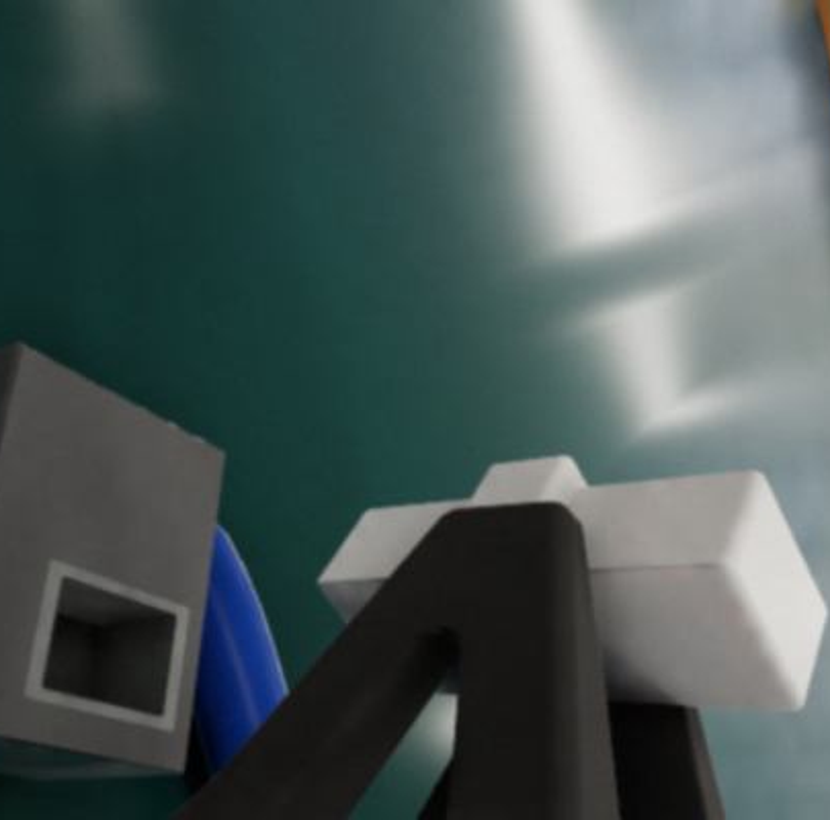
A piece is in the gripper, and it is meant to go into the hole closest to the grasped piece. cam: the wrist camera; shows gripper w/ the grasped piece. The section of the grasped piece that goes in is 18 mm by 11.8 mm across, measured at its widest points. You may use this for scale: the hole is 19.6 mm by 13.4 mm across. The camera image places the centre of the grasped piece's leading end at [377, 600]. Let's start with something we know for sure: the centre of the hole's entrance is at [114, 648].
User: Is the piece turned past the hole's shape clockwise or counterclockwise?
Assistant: clockwise

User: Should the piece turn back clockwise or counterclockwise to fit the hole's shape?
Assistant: counterclockwise

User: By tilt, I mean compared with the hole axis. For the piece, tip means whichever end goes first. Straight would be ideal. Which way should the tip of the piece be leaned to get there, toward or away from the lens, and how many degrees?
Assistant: Toward the lens, 9°

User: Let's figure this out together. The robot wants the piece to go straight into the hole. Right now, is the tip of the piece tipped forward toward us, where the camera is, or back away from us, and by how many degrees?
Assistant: Back away from us, 9 degrees.

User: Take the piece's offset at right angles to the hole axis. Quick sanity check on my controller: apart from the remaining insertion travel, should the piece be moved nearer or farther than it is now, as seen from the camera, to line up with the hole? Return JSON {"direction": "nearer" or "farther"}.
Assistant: {"direction": "nearer"}

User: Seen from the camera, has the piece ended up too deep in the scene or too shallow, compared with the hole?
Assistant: Too deep

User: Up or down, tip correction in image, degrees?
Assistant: Down 5°

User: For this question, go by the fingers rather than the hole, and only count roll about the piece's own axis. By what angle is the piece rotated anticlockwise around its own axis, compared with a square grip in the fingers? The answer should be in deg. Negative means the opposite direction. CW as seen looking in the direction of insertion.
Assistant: -16

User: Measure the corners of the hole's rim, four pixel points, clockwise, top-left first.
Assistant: [62, 575], [177, 615], [163, 717], [41, 687]

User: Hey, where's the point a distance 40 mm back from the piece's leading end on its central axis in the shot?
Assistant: [699, 592]

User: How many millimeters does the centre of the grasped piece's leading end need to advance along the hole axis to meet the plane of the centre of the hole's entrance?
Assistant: 34 mm

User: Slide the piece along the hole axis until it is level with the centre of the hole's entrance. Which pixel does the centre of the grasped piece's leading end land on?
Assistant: [165, 630]

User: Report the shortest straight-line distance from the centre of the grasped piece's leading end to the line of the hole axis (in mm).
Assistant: 9 mm
